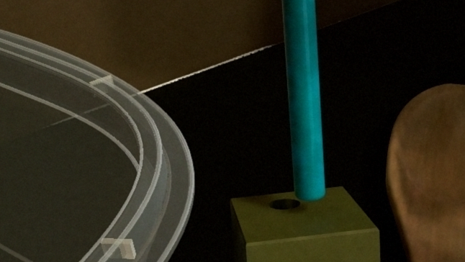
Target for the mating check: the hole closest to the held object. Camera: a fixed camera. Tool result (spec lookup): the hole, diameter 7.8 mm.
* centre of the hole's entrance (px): (284, 204)
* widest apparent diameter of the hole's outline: 32 px
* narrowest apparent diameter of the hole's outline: 11 px
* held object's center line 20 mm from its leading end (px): (305, 115)
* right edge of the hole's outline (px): (300, 203)
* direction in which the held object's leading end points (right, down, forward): [0.07, 0.96, 0.26]
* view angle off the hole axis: 71 deg
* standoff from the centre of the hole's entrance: 4 mm
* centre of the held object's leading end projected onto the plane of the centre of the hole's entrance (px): (310, 212)
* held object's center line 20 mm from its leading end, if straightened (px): (305, 114)

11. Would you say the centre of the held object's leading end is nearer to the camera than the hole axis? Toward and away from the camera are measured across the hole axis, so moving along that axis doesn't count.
yes
